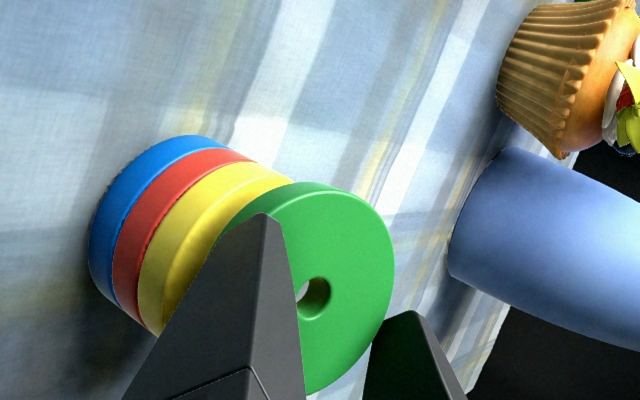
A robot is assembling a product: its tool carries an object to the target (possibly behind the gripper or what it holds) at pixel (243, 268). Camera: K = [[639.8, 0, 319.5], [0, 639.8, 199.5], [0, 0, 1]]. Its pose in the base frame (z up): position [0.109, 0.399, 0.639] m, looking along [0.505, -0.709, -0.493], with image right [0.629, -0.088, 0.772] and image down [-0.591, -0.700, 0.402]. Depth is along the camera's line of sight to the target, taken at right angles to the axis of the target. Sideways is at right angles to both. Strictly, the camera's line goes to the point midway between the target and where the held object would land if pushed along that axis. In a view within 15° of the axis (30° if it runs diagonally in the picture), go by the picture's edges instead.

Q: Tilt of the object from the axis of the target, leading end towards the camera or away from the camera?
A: Away
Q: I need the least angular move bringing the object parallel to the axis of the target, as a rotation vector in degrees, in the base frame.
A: [19, 9, 0]
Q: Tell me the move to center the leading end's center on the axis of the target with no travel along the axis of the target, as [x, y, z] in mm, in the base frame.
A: [-1.9, -1.7, 0.0]
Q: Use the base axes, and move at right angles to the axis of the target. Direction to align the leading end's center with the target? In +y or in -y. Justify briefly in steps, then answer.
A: Move down in the image ≈ 2.5 mm, along [-0.90, -0.44, 0.00]
Move away from the camera ≈ 0.7 mm, along [0.44, -0.90, 0.00]
y: 2.5 × -0.44 + 0.7 × -0.9 = -1.7 mm
Final answer: -y
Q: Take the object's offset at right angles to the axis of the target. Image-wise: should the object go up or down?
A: Down
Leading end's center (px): (291, 284)
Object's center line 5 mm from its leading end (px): (305, 293)
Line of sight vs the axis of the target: 58°
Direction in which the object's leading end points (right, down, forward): [-0.59, -0.24, 0.77]
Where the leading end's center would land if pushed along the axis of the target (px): (248, 257)
